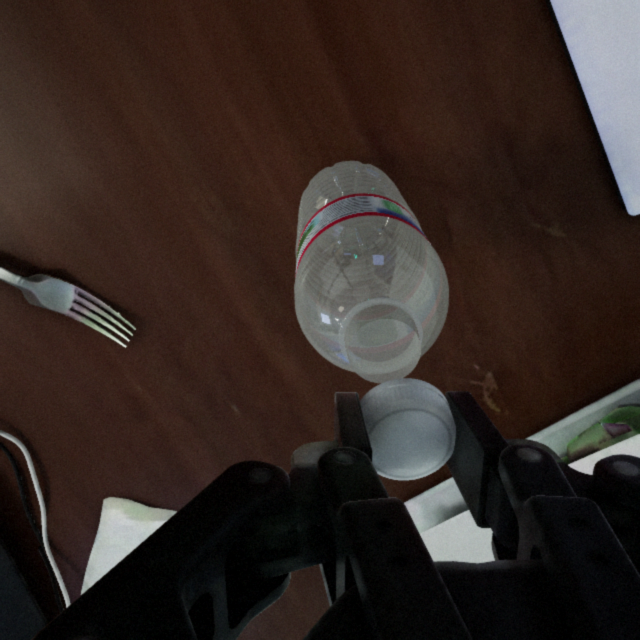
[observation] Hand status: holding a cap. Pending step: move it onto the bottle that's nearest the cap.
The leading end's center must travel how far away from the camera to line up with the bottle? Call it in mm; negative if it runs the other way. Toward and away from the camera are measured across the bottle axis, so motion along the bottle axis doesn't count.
-8
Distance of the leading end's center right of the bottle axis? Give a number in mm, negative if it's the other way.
0
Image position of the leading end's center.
[401, 418]
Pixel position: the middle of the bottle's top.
[384, 352]
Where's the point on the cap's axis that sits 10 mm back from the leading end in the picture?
[407, 440]
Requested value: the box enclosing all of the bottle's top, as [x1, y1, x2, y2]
[347, 318, 421, 383]
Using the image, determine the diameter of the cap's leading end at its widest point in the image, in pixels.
98 px
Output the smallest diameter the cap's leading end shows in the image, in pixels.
78 px
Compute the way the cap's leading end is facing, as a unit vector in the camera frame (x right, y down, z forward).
[-0.03, -0.44, 0.90]
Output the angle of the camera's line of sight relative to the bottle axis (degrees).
29.2 deg
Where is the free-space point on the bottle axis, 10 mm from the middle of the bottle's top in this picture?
[388, 367]
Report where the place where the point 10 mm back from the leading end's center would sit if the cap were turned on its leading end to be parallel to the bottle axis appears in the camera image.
[406, 439]
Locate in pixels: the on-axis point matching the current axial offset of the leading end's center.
[395, 396]
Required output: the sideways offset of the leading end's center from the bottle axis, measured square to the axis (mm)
8 mm
